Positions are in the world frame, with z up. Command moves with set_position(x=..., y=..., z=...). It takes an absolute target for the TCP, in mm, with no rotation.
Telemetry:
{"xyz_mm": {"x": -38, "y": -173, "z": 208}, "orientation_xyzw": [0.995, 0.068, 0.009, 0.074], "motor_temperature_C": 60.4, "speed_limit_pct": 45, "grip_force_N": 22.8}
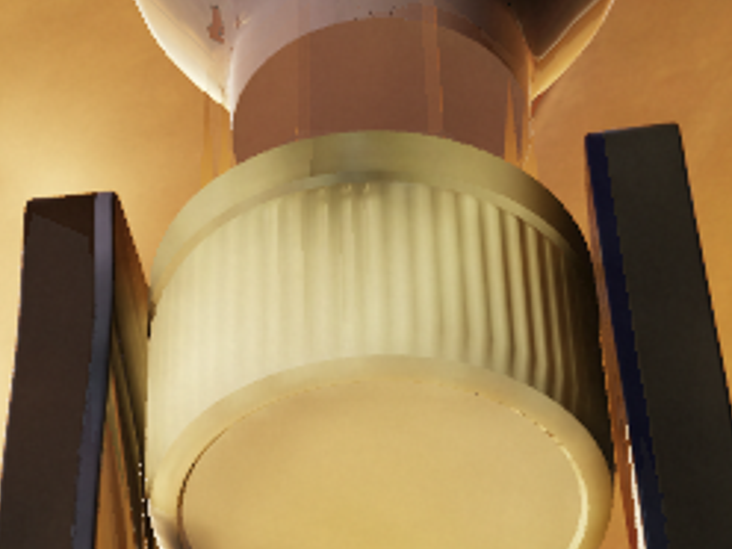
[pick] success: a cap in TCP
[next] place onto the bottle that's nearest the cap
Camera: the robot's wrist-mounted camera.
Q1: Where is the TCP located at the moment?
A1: {"x": -38, "y": -173, "z": 208}
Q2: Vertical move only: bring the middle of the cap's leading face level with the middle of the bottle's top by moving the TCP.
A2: set_position(x=-38, y=-173, z=200)
